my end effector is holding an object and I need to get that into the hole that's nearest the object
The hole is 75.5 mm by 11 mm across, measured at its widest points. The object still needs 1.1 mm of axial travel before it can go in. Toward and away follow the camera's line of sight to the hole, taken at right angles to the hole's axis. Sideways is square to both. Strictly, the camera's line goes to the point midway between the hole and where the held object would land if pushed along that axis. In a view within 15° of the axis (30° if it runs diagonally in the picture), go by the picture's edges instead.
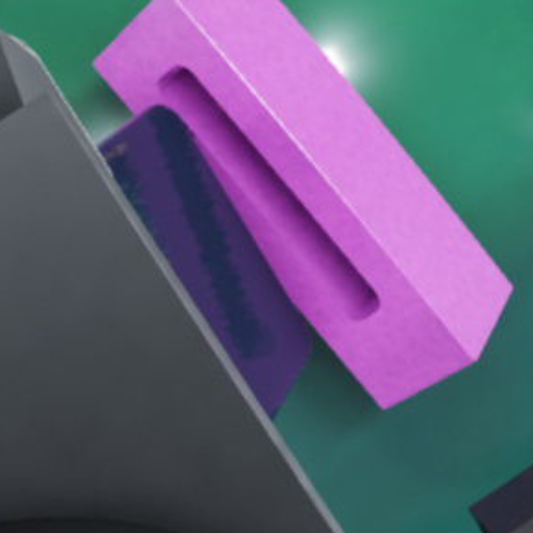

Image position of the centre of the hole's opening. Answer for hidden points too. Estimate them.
(269, 194)
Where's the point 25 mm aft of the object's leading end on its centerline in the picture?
(195, 274)
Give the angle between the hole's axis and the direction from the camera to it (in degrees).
36°
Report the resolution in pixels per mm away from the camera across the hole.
3.4
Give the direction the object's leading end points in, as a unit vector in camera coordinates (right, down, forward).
[0.35, -0.44, 0.83]
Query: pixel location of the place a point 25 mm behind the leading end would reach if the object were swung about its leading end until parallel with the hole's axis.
(185, 277)
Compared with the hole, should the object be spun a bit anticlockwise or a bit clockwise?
anticlockwise
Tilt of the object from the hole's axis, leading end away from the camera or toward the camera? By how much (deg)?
away, 6°
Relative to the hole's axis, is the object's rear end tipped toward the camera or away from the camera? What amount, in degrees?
toward, 6°
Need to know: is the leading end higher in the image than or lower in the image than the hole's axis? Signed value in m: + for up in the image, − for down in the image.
0.0000
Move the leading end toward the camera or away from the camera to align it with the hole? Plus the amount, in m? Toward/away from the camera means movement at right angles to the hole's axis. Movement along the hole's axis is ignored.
toward, 0.0141 m
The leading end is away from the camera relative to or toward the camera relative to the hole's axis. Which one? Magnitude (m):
away, 0.0141 m
